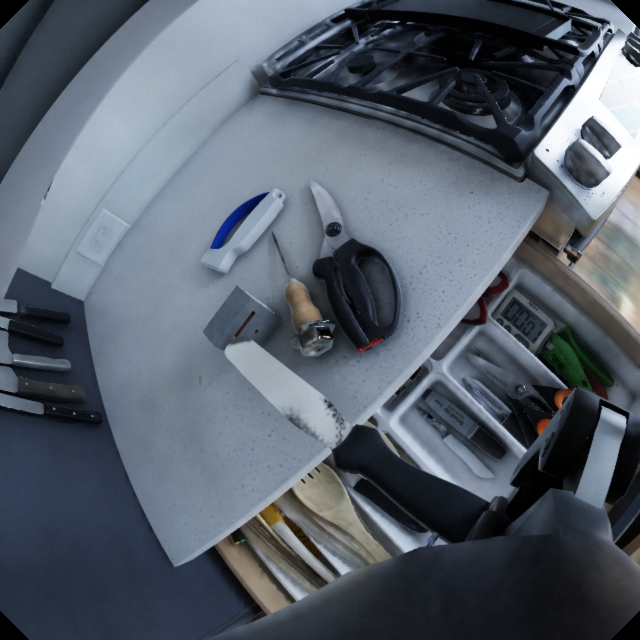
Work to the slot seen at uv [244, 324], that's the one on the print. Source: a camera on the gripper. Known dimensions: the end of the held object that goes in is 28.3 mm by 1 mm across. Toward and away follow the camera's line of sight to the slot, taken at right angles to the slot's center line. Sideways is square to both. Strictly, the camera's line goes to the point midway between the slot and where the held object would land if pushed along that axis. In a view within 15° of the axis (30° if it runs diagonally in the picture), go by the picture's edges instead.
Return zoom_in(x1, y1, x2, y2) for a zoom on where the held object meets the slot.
zoom_in(150, 280, 320, 450)
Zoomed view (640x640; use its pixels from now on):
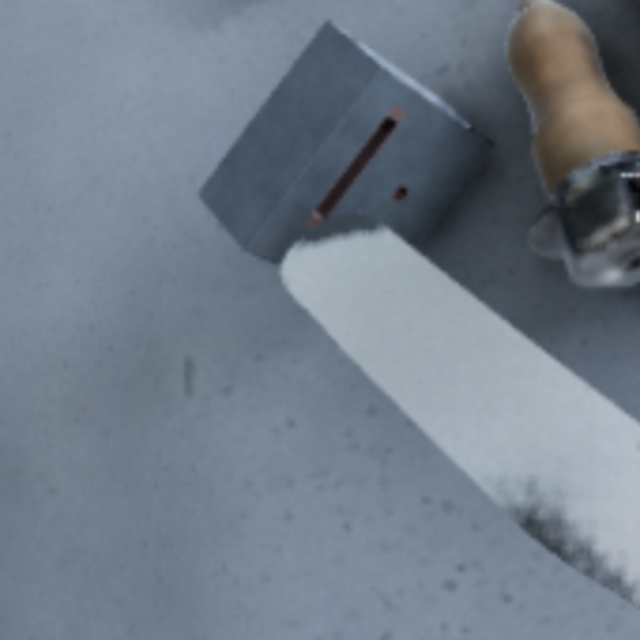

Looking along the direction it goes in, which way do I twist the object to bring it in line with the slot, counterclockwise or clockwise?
Twist it 25.5° counterclockwise.

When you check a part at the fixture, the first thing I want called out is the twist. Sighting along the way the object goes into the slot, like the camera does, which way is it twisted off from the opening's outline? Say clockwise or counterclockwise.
clockwise

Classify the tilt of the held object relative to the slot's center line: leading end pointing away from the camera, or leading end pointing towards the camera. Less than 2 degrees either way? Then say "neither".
Away

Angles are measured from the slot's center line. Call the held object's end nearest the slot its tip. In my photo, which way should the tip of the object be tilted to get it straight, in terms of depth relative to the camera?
Toward the camera

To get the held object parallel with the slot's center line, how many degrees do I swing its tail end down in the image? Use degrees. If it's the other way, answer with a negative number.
+3.5

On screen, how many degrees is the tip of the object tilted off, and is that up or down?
3.5°, down

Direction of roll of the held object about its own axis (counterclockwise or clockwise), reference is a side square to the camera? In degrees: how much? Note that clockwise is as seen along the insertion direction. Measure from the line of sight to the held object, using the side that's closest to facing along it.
13.6 degrees clockwise

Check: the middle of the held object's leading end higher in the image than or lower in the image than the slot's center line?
Lower

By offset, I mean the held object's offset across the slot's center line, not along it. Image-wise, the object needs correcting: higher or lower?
Higher

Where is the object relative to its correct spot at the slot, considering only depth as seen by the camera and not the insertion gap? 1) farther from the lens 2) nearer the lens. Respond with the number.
2

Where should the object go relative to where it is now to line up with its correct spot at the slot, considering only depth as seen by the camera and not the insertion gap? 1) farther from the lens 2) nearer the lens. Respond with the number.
1

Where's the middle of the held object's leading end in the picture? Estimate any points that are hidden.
[309, 233]

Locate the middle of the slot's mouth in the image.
[354, 169]

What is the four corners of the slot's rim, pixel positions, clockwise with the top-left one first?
[387, 116], [398, 123], [323, 220], [312, 215]

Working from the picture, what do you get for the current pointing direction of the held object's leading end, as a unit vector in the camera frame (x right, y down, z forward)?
[-0.67, -0.36, 0.65]

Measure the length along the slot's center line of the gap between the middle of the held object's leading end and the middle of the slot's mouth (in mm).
7.6

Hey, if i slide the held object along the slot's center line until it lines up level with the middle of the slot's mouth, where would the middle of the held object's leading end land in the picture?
[293, 216]
